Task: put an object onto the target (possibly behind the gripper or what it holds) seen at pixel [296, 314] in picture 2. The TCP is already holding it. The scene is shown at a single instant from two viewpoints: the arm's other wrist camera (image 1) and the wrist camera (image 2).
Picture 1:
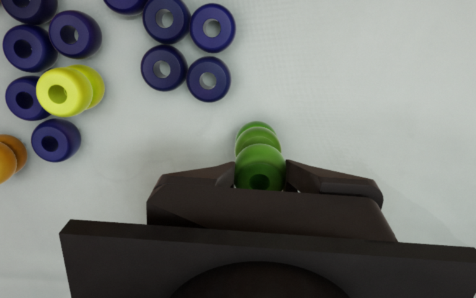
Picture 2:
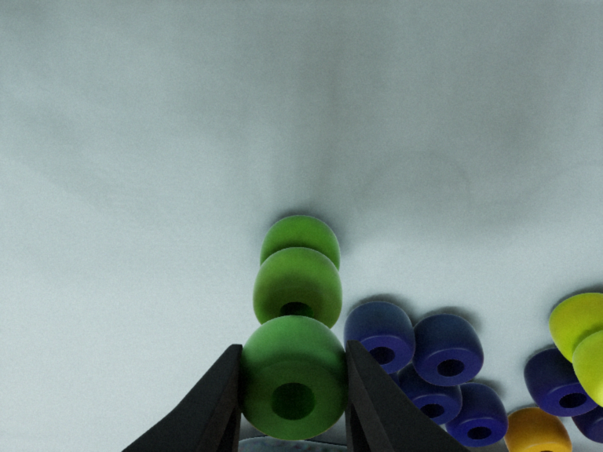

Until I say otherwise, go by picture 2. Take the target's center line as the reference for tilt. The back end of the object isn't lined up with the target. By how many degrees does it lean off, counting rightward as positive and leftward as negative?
+2°

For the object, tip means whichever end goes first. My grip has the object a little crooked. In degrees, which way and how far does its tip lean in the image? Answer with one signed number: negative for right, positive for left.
2°

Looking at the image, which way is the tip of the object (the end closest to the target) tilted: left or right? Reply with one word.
left

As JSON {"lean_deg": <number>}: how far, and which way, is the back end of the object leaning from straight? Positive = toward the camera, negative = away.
{"lean_deg": 15}

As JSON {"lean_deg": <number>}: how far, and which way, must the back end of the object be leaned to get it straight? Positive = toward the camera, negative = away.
{"lean_deg": -15}
